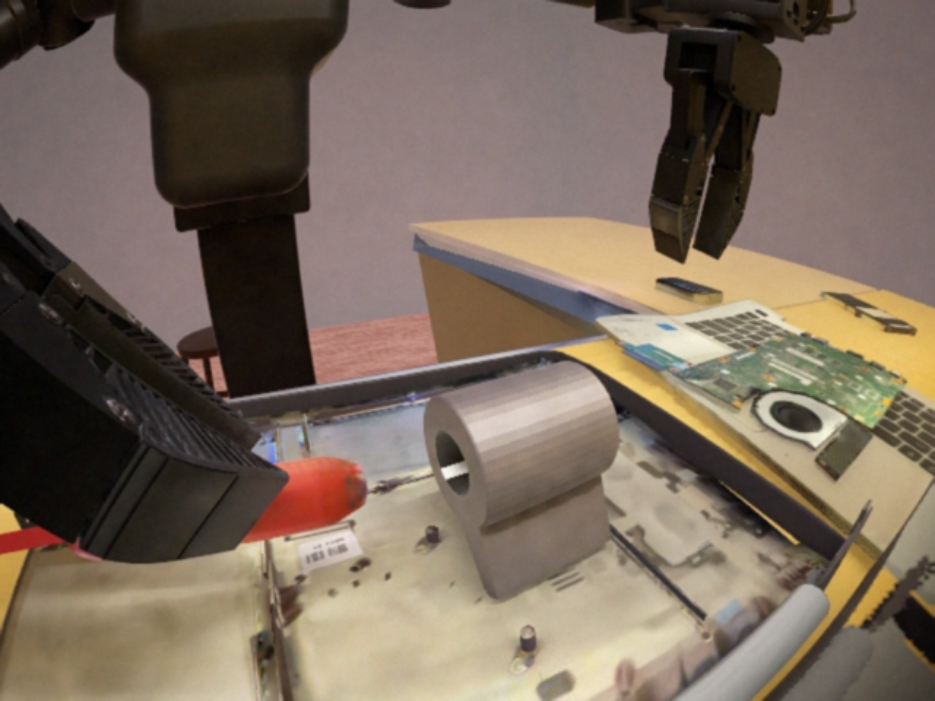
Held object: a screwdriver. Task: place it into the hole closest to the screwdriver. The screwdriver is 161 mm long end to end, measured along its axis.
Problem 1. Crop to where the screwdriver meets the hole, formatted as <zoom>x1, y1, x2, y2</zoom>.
<zoom>230, 290, 570, 630</zoom>
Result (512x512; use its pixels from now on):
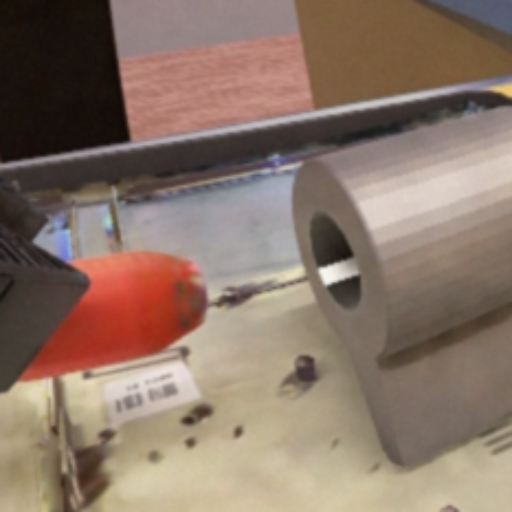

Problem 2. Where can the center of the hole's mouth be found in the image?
[334, 262]

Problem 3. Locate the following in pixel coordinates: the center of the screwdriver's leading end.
[197, 287]

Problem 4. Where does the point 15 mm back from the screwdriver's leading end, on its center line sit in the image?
[130, 303]

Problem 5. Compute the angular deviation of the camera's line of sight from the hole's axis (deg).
70

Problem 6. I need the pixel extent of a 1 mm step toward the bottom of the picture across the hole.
4.5

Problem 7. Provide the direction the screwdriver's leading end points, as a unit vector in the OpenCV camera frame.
[0.77, -0.07, 0.64]

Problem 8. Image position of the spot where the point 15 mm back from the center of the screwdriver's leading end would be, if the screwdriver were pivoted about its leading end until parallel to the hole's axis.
[127, 306]

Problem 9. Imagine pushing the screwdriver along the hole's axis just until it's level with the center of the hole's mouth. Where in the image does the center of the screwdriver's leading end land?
[329, 246]

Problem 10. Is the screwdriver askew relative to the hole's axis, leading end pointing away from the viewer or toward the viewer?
away

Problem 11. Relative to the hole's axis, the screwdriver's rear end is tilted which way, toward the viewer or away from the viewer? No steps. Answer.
toward

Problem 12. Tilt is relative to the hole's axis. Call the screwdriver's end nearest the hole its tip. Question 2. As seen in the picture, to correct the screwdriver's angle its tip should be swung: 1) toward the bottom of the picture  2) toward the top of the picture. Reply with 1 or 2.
2

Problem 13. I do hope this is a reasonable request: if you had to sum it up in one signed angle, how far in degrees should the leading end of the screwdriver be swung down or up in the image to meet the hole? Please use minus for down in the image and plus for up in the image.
+2°
